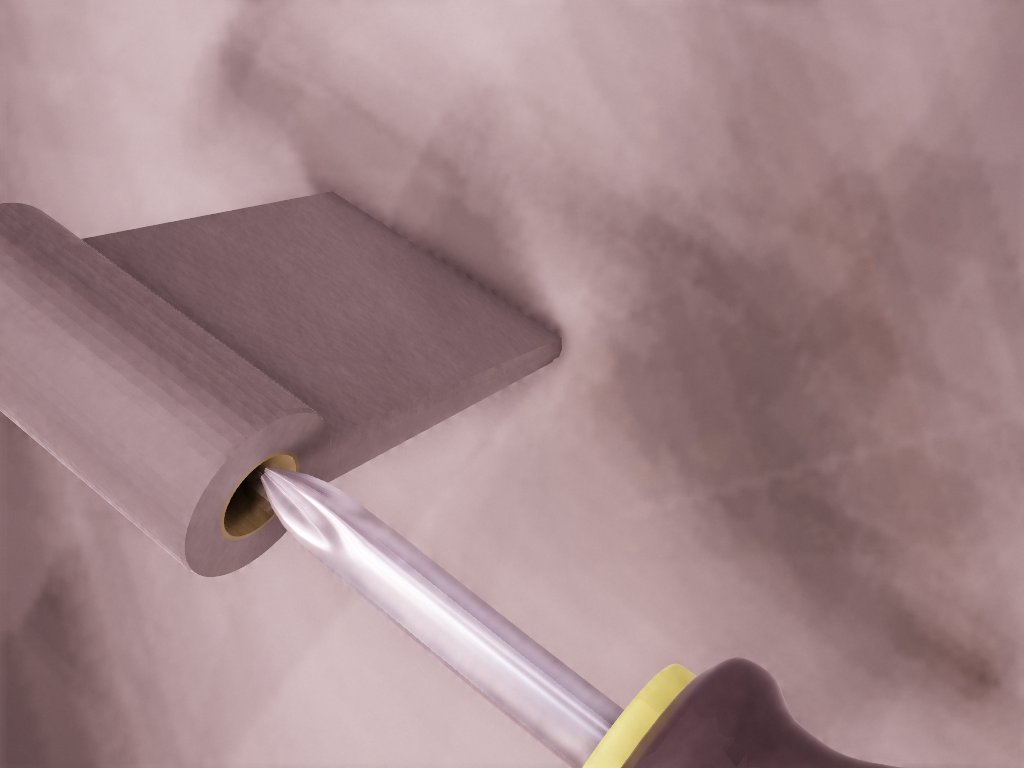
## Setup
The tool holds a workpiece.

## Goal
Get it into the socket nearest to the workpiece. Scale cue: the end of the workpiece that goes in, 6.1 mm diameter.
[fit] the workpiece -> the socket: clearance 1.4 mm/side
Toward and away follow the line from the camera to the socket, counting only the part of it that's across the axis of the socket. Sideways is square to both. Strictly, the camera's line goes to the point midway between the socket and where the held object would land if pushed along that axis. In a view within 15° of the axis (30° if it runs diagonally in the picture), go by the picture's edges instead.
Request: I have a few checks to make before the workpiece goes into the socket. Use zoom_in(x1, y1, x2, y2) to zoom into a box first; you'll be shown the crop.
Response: zoom_in(170, 330, 500, 660)
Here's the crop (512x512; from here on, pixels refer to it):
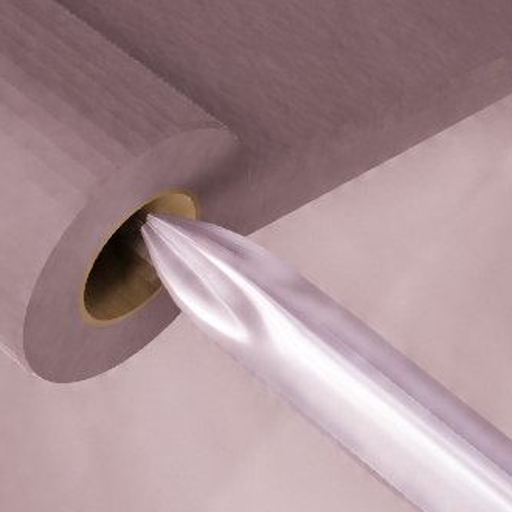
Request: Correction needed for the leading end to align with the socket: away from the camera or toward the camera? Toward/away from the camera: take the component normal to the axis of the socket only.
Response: away
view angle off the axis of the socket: 62.2°
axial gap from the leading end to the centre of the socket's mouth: 0 mm
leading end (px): x=150, y=221
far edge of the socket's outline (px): x=168, y=277
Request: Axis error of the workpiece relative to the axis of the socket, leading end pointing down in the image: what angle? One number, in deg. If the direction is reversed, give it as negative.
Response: -1.1
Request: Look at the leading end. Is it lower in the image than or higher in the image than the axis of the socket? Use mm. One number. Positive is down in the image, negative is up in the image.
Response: -2
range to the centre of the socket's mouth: 11.5 cm
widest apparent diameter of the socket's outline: 155 px
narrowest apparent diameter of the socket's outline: 71 px
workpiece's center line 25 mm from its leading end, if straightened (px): x=482, y=478
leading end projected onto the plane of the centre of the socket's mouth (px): x=148, y=219
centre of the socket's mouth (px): x=141, y=257
